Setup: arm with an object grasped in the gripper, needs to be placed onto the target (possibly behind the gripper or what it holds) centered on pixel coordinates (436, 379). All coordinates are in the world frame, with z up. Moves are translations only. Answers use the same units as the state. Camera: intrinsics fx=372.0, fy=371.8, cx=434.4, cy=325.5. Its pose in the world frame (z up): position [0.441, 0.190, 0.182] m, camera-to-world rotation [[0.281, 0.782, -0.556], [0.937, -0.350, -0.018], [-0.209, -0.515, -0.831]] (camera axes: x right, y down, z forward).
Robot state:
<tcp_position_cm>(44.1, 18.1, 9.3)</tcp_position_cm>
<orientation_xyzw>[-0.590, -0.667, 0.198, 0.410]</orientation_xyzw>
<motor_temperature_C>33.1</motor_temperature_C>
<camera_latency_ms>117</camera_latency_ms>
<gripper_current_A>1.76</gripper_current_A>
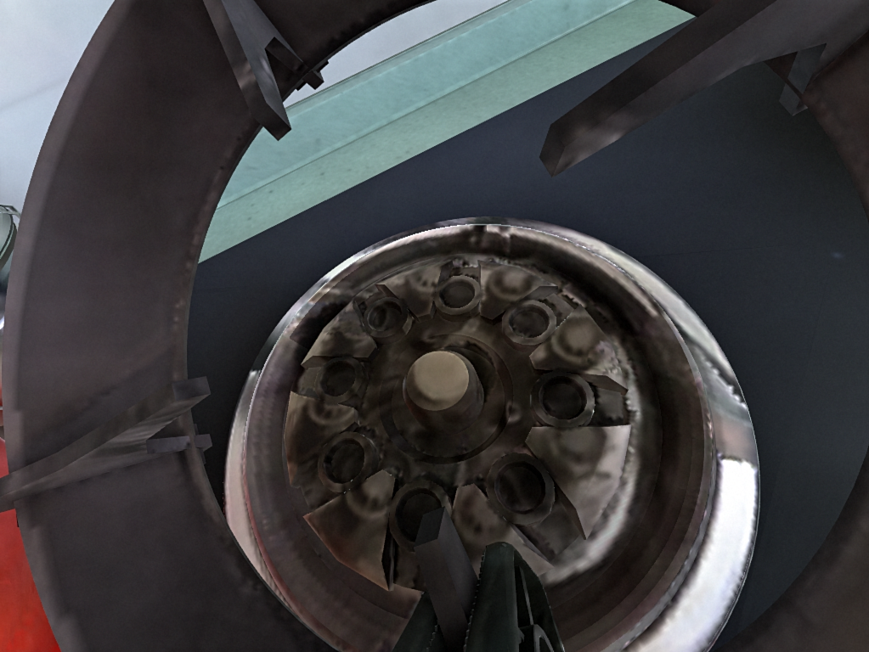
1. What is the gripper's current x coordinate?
44.1 cm
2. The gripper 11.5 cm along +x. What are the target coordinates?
(55.6, 18.1, 9.3)
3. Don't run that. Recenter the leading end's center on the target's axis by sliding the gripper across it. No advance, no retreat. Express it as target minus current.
(0.2, -0.6, 0.0)
